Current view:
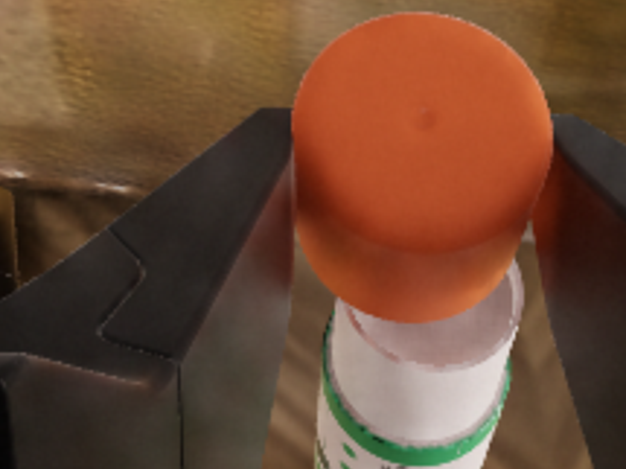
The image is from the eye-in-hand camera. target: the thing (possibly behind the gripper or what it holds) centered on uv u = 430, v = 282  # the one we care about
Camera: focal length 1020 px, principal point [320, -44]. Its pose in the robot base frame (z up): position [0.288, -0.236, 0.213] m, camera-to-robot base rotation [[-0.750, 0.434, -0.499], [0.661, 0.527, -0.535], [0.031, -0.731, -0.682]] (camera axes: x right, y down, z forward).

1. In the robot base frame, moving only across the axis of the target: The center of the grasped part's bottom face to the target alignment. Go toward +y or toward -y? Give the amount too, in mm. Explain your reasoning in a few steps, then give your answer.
Move to the right ≈ 4.3 mm, along [-0.58, 0.81, 0.00]
Move further from the camera ≈ 0.0 mm, along [-0.81, -0.58, 0.00]
y: 4.3 × 0.81 + 0.0 × -0.58 = 3.5 mm
Final answer: 3.5 mm +y
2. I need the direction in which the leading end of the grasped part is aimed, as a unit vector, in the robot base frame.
[-0.16, -0.12, -0.98]
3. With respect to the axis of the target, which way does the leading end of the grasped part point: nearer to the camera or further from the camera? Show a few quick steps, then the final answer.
If it were straight, the grasped part would be seen about 34° from end-on
It's seen about 22° from end-on
Its tail end leans 34 - 22 = 12° nearer to the camera, so its leading end points further from the camera
Final answer: Further
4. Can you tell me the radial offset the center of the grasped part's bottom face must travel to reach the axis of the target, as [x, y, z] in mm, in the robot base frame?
[-2.5, 3.5, 0.0]
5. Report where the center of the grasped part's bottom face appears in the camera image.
[407, 209]
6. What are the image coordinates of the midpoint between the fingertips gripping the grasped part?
[410, 157]
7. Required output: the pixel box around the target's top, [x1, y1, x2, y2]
[338, 202, 523, 372]
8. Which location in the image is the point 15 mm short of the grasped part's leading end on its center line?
[416, 153]
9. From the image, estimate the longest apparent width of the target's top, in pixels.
189
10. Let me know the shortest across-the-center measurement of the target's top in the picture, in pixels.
165
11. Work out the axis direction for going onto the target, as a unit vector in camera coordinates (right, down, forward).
[-0.03, 0.73, 0.68]
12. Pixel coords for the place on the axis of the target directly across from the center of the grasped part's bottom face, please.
[444, 216]
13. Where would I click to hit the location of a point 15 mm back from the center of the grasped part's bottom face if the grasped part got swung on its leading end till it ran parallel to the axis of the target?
[420, 128]
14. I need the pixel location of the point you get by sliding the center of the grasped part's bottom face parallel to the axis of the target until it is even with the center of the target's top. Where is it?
[396, 274]
